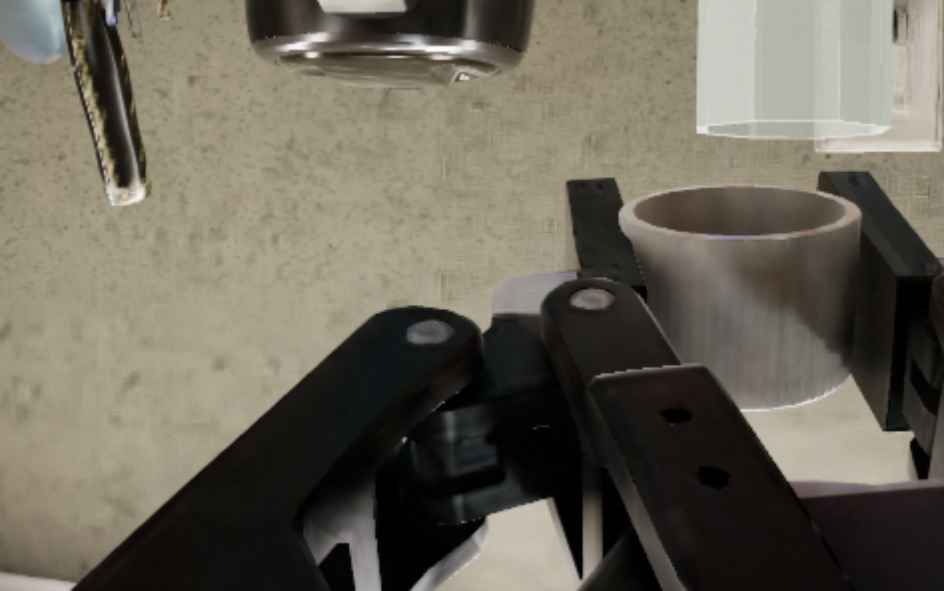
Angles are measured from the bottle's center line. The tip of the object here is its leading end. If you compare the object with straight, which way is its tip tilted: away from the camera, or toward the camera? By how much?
Toward the camera, 15.6 degrees

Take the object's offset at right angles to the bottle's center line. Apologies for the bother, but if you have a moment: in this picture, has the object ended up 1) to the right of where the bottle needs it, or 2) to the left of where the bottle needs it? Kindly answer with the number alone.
2
